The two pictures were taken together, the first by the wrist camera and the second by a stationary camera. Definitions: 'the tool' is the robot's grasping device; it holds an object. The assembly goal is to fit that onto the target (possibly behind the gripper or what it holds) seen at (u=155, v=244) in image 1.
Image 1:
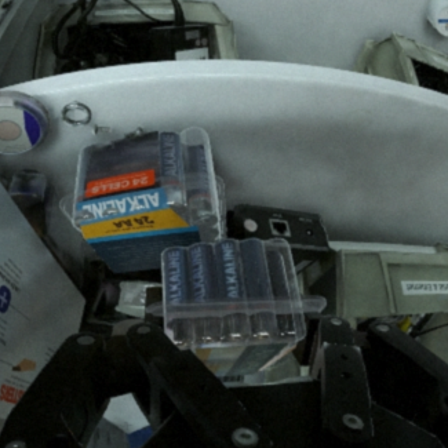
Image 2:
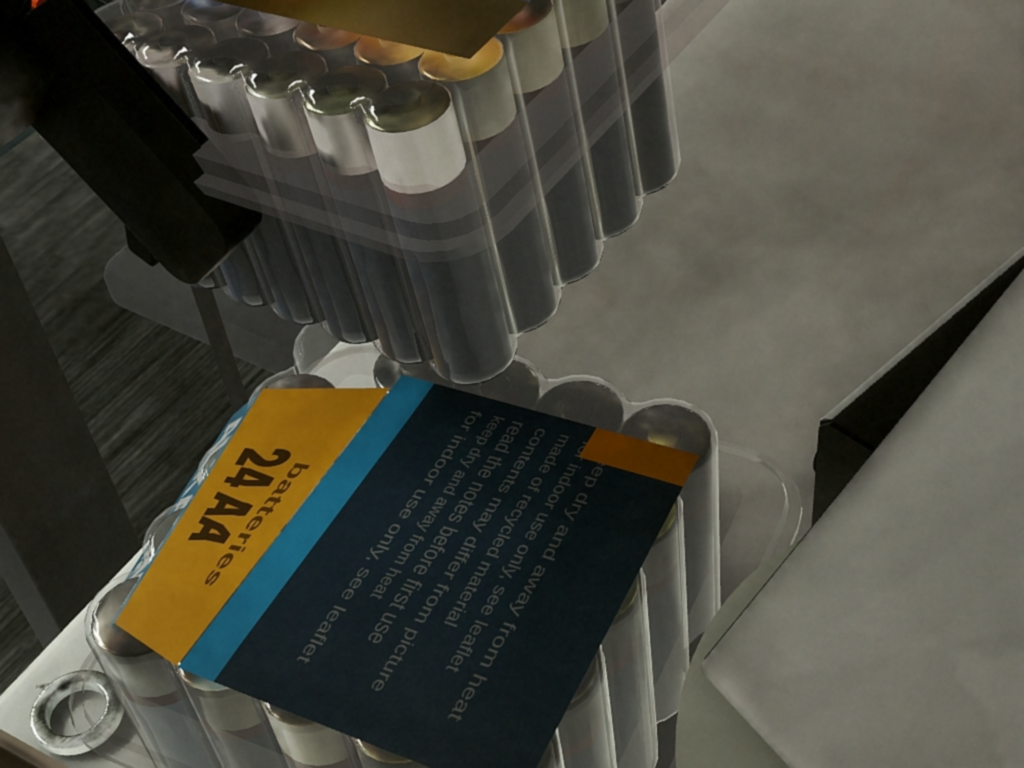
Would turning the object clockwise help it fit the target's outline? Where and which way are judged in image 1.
No.
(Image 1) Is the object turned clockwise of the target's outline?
Yes.
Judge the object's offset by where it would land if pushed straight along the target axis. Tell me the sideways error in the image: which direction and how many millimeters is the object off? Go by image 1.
Right, 31.9 mm
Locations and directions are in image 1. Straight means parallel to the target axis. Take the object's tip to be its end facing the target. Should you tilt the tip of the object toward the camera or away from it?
toward
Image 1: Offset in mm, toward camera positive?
14.9 mm
